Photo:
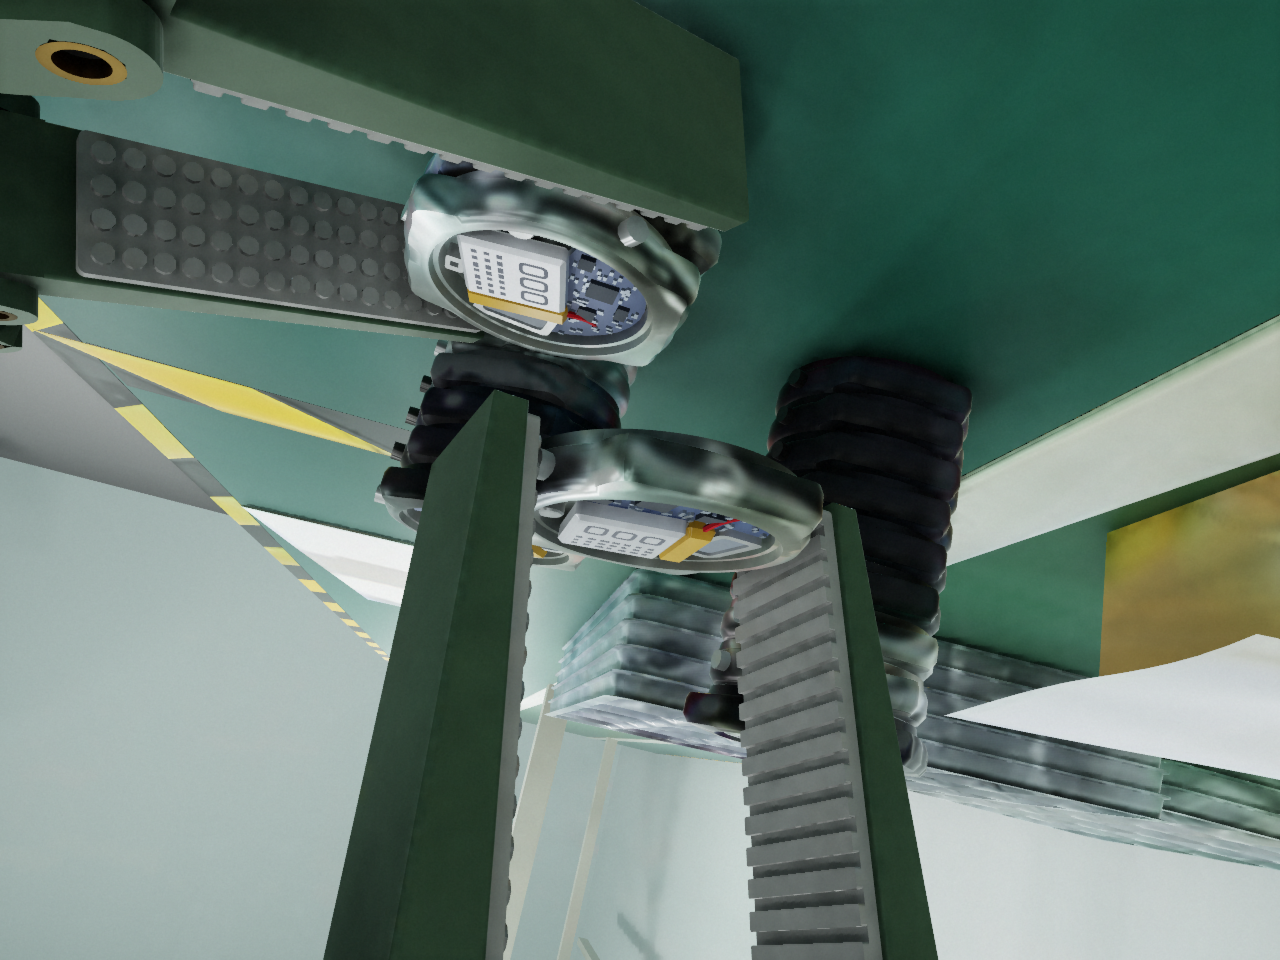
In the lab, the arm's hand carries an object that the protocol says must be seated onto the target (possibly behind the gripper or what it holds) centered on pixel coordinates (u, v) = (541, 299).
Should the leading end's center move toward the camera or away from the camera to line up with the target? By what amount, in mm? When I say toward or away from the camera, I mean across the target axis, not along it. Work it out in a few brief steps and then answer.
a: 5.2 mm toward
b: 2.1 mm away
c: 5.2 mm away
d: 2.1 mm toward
Leading end at (661, 479), target at (541, 299)
Gap along the axis ≈ 26.6 mm
Pushed straight on, it lands at (696, 326)
Its miss has a component of 15.1 px toward the camera
Scale that way ≈ 2.92 px/mm
Offset = 15.1 / 2.92 = 5.2 mm
Answer: c
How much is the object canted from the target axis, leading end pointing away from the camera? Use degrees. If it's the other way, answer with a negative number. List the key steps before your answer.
Leading end at (661, 479)
10 mm back along its center line: (654, 542)
If it were straight, that would be at (647, 541)
The difference has a component of 0.3 px toward the camera
At about 1.78 px/mm, that's 0.3 / 1.78 = 0.2 mm
Its tail end leans asin(0.2 / 10) = 1° that way, so its leading end points away from the camera
Answer: 1
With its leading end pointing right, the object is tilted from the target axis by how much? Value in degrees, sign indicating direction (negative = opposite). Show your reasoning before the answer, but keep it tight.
Leading end at (661, 479)
10 mm back along its center line: (654, 542)
If it were straight, that would be at (647, 541)
The difference has a component of 6.4 px right
At about 6.71 px/mm, that's 6.4 / 6.71 = 1.0 mm
Its tail end leans asin(1.0 / 10) = 6° that way, so its leading end points left
Answer: -6
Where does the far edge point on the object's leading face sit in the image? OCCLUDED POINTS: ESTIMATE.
(641, 515)
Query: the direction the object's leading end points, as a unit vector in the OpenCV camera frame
[0.12, -0.94, 0.31]
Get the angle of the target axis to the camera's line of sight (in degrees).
63°
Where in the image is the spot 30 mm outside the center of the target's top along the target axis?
(493, 468)
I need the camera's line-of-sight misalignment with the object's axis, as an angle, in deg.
72°
